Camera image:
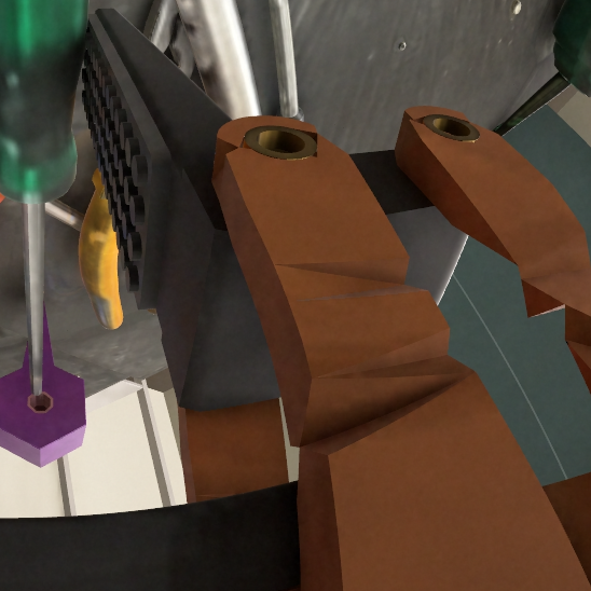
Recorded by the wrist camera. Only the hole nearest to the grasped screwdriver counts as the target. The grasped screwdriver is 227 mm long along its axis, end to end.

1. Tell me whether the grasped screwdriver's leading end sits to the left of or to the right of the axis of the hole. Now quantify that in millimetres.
Left, 2 mm

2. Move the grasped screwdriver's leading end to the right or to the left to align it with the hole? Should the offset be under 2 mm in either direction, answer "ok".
ok

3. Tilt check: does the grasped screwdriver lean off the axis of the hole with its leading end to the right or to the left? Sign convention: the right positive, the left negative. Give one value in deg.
1.2

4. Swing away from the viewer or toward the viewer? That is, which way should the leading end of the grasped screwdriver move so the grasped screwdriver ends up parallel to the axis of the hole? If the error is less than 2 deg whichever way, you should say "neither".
neither

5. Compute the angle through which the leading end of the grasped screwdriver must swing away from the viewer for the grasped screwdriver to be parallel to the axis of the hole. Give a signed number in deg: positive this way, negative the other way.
-1.3

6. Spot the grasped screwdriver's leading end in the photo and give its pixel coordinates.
(36, 391)

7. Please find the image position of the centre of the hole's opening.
(40, 402)

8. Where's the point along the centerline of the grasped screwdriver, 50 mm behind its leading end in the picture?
(32, 340)

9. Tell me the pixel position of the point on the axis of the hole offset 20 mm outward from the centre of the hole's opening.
(40, 384)

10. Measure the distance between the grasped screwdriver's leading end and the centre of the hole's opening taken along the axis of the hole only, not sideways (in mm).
10 mm

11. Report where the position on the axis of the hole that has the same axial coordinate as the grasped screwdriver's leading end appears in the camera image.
(40, 394)

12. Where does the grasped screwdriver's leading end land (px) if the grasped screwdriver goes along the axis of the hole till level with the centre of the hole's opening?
(36, 399)
